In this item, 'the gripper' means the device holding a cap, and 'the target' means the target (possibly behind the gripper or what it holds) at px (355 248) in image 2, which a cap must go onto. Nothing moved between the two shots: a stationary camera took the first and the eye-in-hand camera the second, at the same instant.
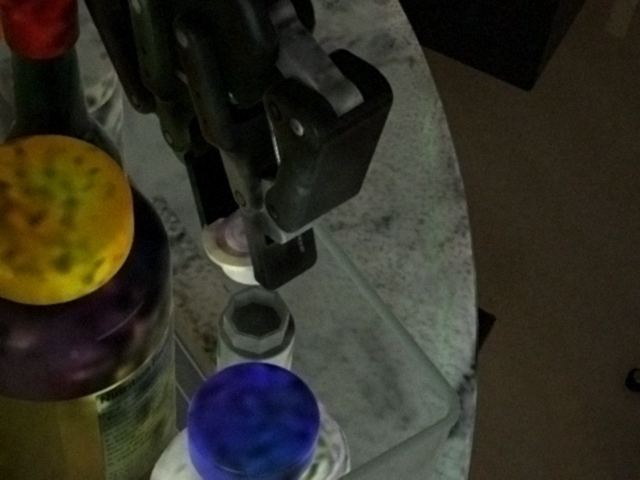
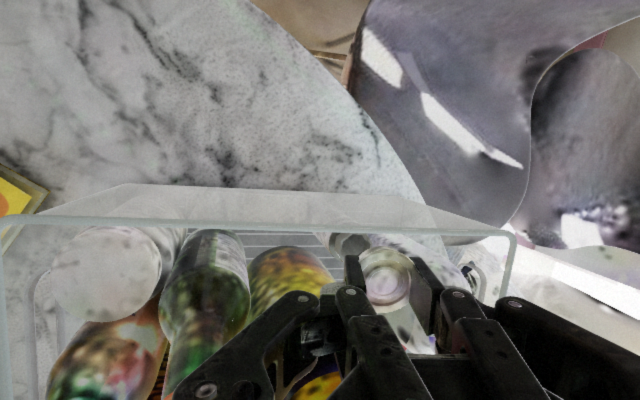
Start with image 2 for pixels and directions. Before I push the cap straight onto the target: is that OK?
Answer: No. Tilt the cap's back end 15° to the right and 8° toward the top of the picture, pivoting on its leading end. Then slide it straight on.

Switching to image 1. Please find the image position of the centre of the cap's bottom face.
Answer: (261, 253)

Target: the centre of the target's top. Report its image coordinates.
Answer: (256, 312)

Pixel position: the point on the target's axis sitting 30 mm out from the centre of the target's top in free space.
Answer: (260, 265)

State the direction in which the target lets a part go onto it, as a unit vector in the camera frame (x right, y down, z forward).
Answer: [-0.08, 0.58, 0.81]

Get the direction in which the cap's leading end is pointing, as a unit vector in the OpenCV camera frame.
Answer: [0.20, 0.67, 0.72]

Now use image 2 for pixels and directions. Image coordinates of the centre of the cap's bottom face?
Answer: (379, 269)

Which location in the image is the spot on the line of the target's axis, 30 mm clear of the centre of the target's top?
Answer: (376, 267)

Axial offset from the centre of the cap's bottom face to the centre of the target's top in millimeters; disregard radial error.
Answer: 35.6 mm

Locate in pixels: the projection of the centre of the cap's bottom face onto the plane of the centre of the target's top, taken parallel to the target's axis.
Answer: (354, 247)

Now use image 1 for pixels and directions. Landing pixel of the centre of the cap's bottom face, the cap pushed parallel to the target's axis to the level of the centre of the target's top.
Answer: (257, 309)

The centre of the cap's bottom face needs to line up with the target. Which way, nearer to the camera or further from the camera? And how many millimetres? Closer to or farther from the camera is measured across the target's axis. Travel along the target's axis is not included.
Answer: 1.0 mm nearer

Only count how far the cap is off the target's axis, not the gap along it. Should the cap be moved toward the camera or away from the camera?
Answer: toward the camera
